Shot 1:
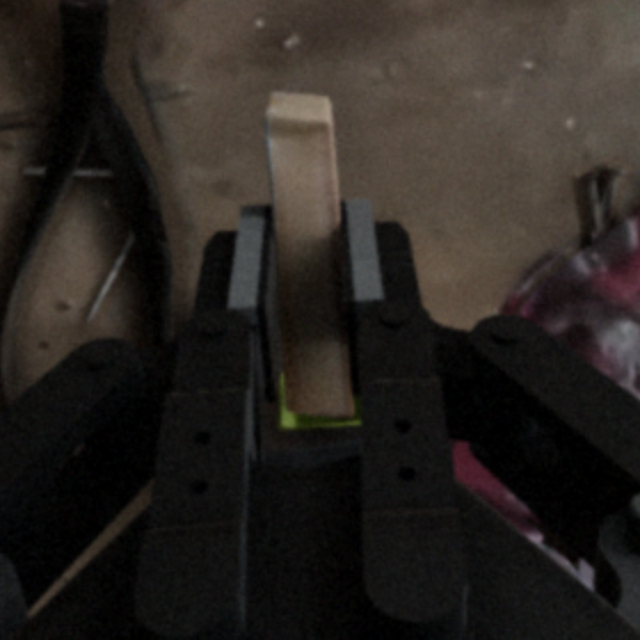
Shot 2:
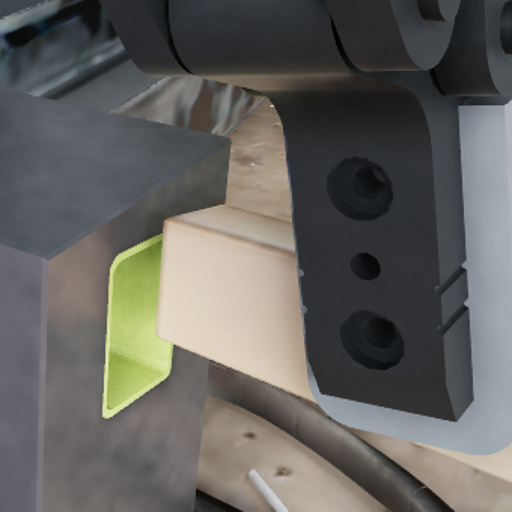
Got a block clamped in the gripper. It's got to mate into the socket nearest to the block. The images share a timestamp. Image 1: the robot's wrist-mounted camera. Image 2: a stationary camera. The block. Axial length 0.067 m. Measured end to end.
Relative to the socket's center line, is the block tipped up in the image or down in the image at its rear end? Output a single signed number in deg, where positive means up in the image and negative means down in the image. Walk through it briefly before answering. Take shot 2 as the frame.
Leading end at (182, 268)
10 mm back along its center line: (247, 291)
If it were straight, that would be at (250, 289)
The difference has a component of 3.2 px down in the image
At about 7.5 px/mm, that's 3.2 / 7.5 = 0.4 mm
Its rear end leans asin(0.4 / 10) = 2° that way, so its leading end points up in the image
Answer: -2

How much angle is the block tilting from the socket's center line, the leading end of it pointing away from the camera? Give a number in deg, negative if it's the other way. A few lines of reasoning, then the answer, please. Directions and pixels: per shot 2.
Leading end at (182, 268)
10 mm back along its center line: (247, 291)
If it were straight, that would be at (250, 289)
The difference has a component of 2.3 px toward the camera
At about 2.43 px/mm, that's 2.3 / 2.43 = 0.9 mm
Its rear end leans asin(0.9 / 10) = 5° that way, so its leading end points away from the camera
Answer: 5

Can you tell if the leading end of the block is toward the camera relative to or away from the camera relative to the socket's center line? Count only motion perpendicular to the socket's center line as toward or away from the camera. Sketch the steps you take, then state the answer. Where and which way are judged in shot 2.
Shot 2: leading end at (182, 268), socket at (143, 322)
Shot 1: leading end at (321, 398), socket at (325, 395)
Let g be the gap along the axis, d the offset away from shot 2's camera, and s the offset downward in shot 2
s ≈ -9.1 mm
In shot 2 it looks 2.7 mm out along the axis: 0.92 g + 0.39 d + 0.01 s = 2.7
In shot 1 it looks -0.8 mm across the axis (right is positive): -0.81 d + 0.58 s = -0.8
Solving: g = 5.4 mm, d = -5.5 mm
Answer: Toward

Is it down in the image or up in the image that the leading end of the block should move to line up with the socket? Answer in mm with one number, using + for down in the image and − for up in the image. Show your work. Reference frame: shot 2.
Leading end at (182, 268), socket at (143, 322)
Gap along the axis ≈ 5.4 mm
Pushed straight in, it lands at (147, 257)
Its miss has a component of 62.8 px up in the image
Scale that way ≈ 6.92 px/mm
Offset = 62.8 / 6.92 = 9.1 mm
Answer: 9.1
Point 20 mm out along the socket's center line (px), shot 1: (311, 317)
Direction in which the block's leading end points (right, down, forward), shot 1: [0.04, 0.95, 0.32]
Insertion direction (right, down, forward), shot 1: [0.14, 0.94, 0.31]
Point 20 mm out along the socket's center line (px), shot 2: (275, 368)
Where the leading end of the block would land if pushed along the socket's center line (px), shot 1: (325, 419)

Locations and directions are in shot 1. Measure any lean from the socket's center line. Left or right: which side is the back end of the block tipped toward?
Right

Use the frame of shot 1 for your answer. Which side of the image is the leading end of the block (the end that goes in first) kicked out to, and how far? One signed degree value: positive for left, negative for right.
6°
